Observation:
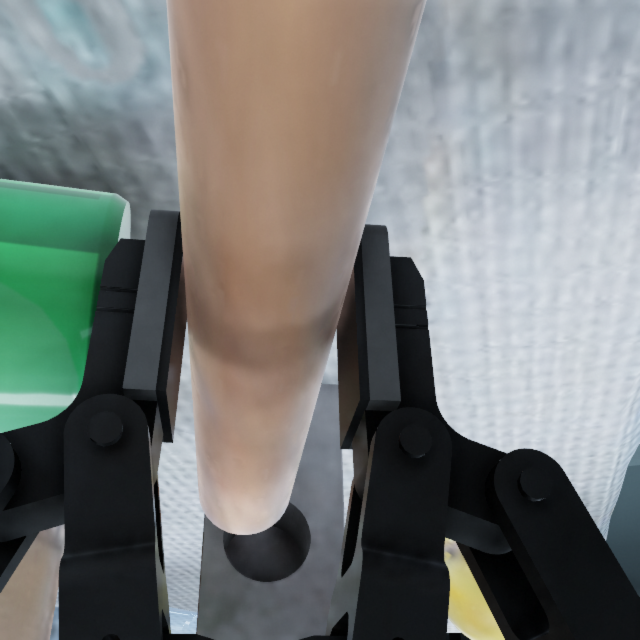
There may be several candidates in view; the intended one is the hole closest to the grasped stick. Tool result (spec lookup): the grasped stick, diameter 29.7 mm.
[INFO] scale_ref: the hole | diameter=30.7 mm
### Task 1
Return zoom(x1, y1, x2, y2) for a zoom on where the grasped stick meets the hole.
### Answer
zoom(70, 280, 410, 620)
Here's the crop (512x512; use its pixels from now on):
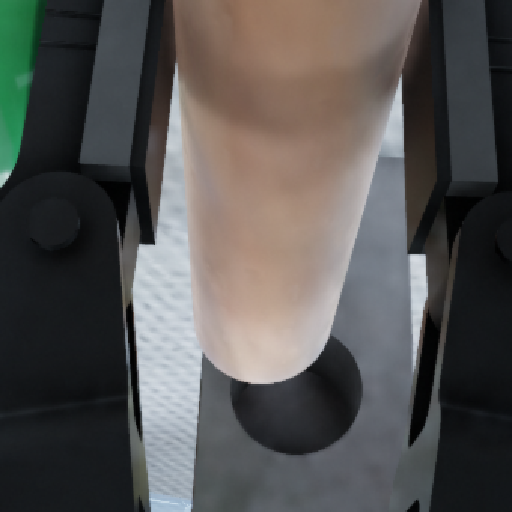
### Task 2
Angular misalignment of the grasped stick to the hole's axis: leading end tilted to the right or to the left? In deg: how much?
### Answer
0 deg
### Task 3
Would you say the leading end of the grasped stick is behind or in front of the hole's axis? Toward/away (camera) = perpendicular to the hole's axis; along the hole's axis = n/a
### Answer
behind
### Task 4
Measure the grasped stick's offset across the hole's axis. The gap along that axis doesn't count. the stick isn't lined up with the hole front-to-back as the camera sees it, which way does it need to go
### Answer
forward, toward the camera
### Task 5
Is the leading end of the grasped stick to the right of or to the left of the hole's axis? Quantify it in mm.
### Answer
9.6 mm left
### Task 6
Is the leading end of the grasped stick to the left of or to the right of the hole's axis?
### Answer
left
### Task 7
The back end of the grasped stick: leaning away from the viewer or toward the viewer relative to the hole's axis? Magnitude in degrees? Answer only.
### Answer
1 deg toward
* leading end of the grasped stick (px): (262,319)
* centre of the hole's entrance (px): (296,388)
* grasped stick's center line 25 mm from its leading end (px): (266,280)
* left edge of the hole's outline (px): (231,380)
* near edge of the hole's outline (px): (288,455)
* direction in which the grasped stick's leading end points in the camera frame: [-0.12, 0.51, 0.85]
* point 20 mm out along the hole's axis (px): (301,361)
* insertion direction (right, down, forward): [-0.11, 0.53, 0.84]
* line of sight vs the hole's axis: 16 deg
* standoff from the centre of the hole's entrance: 24.1 mm
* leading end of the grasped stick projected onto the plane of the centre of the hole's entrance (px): (260,353)
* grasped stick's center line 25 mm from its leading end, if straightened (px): (266,276)
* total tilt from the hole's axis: 2 deg
